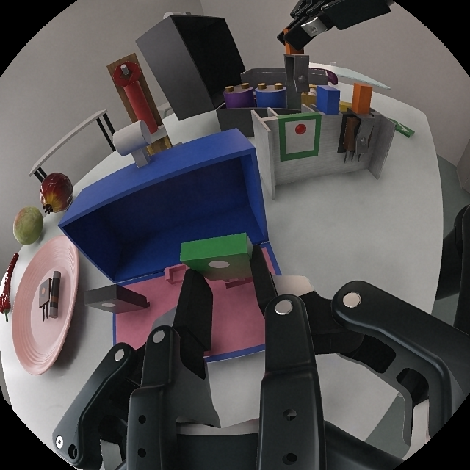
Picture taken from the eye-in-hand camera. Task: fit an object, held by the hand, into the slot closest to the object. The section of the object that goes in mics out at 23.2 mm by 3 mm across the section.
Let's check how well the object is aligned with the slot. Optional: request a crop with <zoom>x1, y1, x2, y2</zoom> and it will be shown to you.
<zoom>180, 190, 300, 310</zoom>
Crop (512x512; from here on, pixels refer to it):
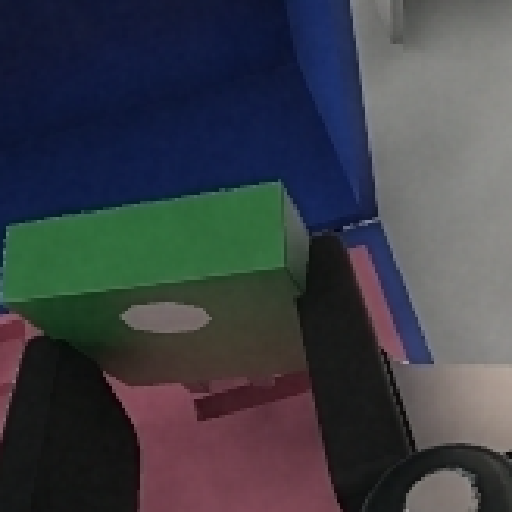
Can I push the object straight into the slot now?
Not yet. Swing the object's tail end 8 degrees right and 4 degrees away from the camera, pivoting on its lower end. Turn it 13 degrees counterclockwise, as seen from its tail end. Then guide it straight in.
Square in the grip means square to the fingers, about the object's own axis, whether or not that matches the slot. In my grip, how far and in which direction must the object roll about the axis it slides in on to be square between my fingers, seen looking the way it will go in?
13° counterclockwise
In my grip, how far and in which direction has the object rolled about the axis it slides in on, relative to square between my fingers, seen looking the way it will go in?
13° clockwise
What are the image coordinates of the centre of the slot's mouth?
(270, 390)
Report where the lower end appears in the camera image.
(270, 383)
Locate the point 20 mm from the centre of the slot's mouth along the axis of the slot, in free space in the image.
(250, 338)
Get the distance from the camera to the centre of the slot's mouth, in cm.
13.2 cm
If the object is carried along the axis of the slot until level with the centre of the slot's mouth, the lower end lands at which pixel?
(272, 389)
